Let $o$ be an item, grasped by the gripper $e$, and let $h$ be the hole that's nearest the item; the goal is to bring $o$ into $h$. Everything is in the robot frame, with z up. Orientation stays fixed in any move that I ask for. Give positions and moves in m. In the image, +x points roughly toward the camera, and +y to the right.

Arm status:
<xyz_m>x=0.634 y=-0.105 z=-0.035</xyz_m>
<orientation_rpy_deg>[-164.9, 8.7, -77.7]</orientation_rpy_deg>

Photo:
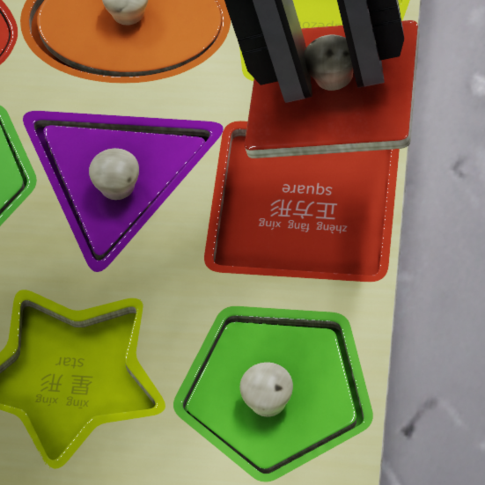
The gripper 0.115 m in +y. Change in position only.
x=0.000 y=0.115 z=0.000
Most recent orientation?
[-164.9, 8.7, -77.7]
